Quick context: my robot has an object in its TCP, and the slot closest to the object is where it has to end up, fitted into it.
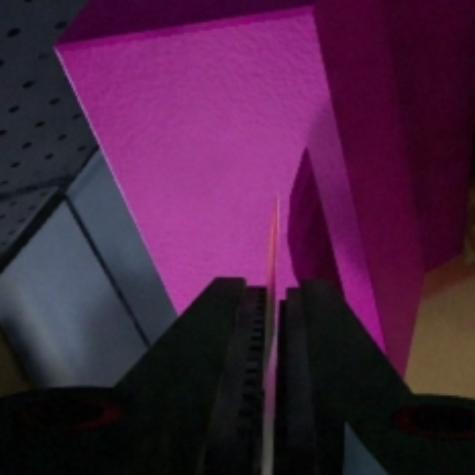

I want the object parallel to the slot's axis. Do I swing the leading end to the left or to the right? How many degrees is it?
9° right

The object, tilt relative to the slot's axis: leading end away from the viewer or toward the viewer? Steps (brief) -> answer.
If it were straight, the object would be seen about 46° from end-on
It's seen about 28° from end-on
Its back end leans 46 - 28 = 18° toward the viewer, so its leading end points away from the viewer
=> away

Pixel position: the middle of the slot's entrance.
(315, 271)

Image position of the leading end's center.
(295, 325)

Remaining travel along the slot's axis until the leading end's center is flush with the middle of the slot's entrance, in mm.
15.7 mm

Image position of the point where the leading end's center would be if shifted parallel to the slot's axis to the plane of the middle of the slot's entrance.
(313, 270)
